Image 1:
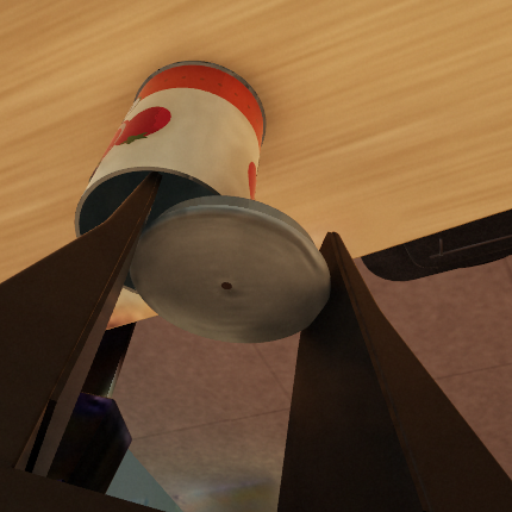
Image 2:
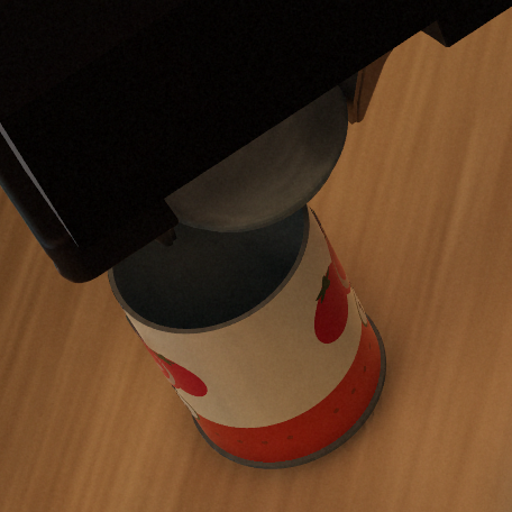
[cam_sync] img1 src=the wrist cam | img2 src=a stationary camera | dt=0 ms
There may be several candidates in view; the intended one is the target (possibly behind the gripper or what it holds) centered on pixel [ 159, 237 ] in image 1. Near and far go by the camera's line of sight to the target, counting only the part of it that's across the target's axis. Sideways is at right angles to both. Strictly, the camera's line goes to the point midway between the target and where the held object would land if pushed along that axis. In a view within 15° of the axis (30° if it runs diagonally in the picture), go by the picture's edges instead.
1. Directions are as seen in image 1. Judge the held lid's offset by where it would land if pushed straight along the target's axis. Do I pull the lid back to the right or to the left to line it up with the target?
left
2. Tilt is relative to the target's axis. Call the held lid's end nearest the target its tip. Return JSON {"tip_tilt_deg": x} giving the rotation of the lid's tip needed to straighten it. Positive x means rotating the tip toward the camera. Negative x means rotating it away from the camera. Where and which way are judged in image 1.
{"tip_tilt_deg": -6}
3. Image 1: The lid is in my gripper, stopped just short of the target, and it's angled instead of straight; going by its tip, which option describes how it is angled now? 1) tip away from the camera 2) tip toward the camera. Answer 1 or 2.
2
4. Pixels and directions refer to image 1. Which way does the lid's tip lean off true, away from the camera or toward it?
Toward
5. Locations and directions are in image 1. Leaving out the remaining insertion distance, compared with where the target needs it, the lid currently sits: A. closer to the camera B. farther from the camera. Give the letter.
A
